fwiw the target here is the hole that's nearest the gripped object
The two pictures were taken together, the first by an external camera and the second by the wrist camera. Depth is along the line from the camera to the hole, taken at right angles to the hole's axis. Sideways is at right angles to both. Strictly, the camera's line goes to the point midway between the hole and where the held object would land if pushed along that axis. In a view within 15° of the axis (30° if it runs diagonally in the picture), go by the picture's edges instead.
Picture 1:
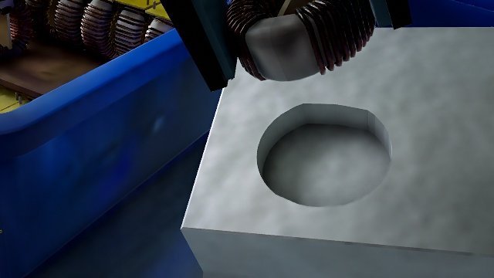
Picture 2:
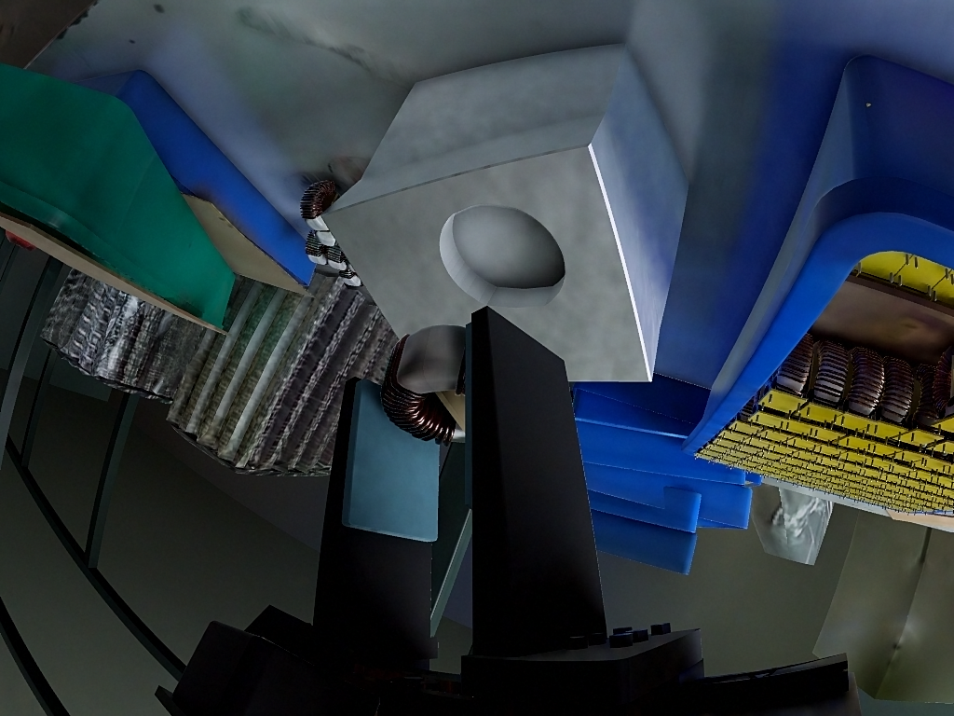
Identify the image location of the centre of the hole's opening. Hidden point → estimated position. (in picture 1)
[322, 150]

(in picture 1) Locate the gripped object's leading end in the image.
[309, 45]

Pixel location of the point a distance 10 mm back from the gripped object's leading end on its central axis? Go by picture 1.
[297, 13]

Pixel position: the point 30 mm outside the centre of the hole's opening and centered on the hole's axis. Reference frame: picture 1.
[312, 83]

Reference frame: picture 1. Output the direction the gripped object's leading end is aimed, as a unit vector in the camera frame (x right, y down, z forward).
[0.37, 0.72, 0.59]

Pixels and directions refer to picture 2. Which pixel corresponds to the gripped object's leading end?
[460, 362]

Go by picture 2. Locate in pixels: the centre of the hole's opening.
[500, 261]

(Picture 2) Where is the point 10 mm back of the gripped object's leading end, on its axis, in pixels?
[456, 394]

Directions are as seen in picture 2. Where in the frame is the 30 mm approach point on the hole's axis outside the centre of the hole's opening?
[463, 325]

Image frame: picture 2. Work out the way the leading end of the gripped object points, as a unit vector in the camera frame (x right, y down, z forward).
[0.10, -0.79, 0.61]

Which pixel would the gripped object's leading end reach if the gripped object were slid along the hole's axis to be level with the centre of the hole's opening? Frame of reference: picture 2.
[507, 274]

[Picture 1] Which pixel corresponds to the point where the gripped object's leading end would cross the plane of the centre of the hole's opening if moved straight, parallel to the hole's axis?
[323, 136]

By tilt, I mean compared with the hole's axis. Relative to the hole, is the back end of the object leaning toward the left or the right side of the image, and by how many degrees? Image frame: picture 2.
Toward the right side, 16 degrees

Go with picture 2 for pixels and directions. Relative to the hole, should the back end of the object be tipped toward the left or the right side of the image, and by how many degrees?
Toward the left side, 16 degrees

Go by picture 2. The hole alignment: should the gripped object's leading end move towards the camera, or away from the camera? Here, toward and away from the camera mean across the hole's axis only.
Towards

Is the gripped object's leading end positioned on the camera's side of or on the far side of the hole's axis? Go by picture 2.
Far side
